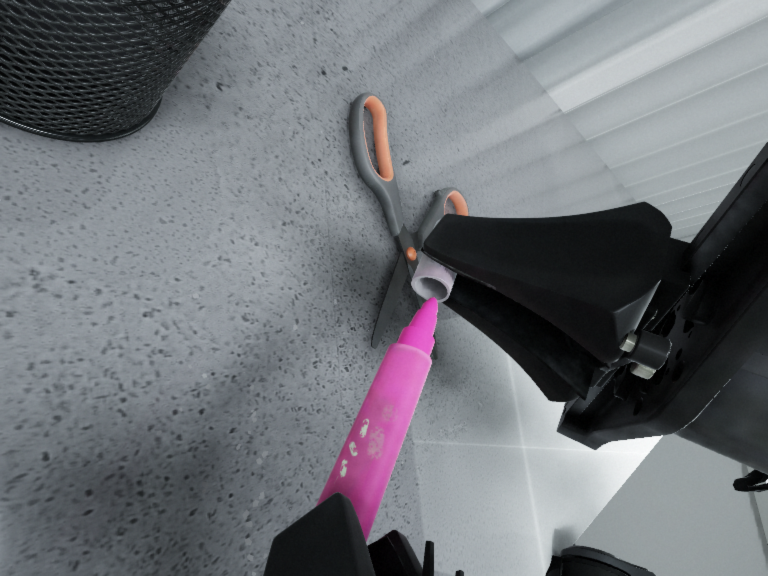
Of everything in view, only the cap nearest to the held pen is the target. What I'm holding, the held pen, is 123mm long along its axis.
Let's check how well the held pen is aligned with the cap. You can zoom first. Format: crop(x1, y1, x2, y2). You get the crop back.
crop(380, 240, 500, 360)
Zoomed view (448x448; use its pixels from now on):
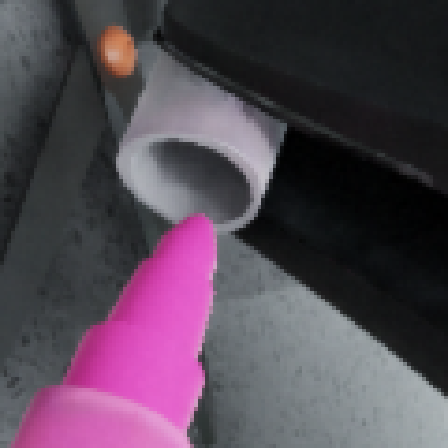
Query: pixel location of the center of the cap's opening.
(190, 183)
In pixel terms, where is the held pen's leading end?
(201, 217)
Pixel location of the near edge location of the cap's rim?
(204, 144)
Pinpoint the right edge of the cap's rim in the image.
(251, 205)
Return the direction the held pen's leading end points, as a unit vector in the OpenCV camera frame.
[0.38, -0.74, 0.55]
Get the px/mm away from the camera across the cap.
6.2
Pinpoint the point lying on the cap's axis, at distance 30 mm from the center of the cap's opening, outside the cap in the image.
(93, 437)
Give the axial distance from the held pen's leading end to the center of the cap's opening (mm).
4
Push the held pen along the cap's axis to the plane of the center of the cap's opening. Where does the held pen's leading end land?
(213, 186)
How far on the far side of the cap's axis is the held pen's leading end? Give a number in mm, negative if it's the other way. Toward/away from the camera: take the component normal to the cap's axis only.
-1
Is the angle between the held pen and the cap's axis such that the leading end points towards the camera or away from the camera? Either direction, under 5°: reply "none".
none
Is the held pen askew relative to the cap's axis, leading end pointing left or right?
right
